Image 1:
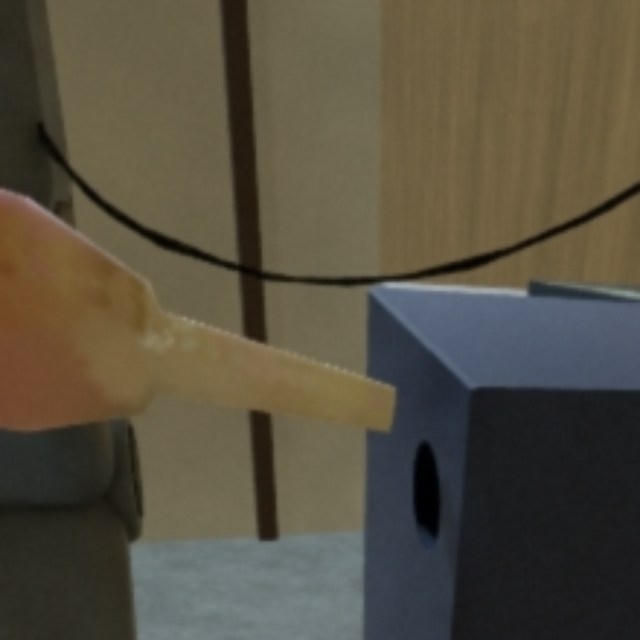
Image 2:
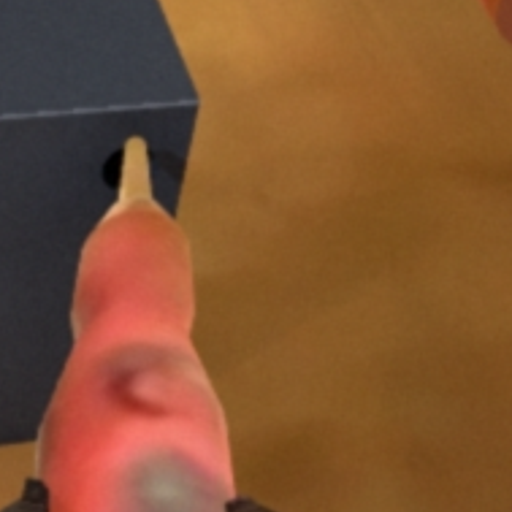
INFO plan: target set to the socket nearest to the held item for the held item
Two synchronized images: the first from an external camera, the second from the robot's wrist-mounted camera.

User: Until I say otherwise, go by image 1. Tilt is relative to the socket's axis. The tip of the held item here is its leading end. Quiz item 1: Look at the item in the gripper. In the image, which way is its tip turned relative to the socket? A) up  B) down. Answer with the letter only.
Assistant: B
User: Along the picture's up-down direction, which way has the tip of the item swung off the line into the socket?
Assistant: Downward
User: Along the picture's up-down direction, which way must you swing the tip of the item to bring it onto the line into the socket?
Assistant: Upward
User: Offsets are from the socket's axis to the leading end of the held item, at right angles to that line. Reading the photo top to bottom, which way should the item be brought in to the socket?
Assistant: Toward the bottom
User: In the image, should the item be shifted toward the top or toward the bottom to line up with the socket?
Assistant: Toward the bottom
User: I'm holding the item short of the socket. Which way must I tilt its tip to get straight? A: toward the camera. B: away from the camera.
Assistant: B
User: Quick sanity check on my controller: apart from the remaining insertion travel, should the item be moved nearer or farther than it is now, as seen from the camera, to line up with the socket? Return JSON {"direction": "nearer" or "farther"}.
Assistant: {"direction": "farther"}
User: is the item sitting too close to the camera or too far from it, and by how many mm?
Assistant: too close to the camera, 1.9 mm
